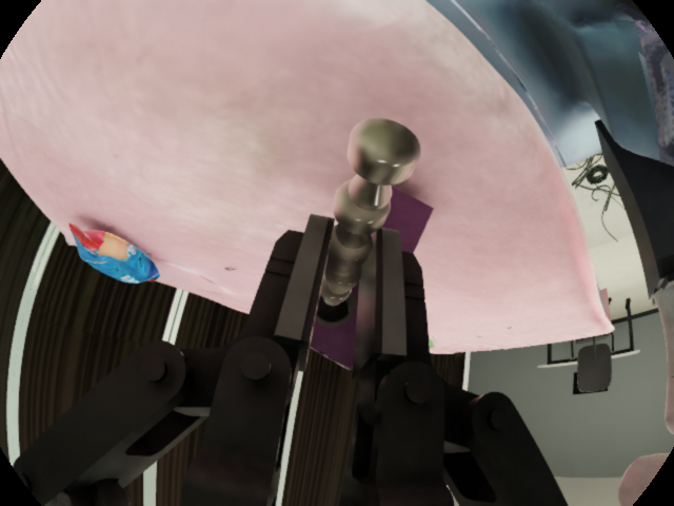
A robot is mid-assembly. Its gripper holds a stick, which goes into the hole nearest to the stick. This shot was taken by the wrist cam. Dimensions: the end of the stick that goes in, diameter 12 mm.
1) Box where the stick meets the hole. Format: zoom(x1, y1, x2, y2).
zoom(280, 250, 390, 360)
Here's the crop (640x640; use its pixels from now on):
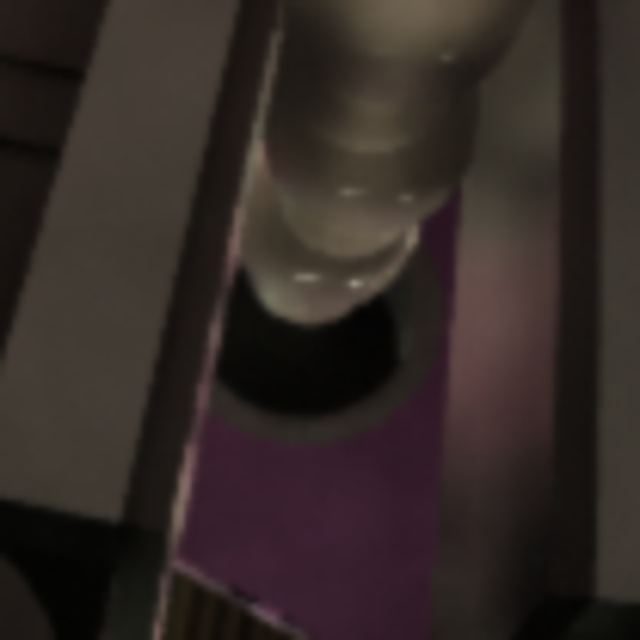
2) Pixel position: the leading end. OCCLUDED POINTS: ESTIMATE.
(306, 273)
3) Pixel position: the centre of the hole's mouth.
(302, 307)
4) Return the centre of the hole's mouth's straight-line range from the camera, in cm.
12.3 cm
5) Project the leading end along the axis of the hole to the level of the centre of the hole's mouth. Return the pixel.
(302, 304)
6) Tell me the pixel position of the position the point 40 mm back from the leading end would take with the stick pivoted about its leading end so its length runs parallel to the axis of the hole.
(331, 68)
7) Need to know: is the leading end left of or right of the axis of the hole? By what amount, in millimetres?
0.0 mm
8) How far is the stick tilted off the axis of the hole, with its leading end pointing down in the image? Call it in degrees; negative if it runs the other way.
3
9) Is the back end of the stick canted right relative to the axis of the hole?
Yes
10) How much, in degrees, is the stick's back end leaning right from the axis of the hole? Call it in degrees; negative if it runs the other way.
4
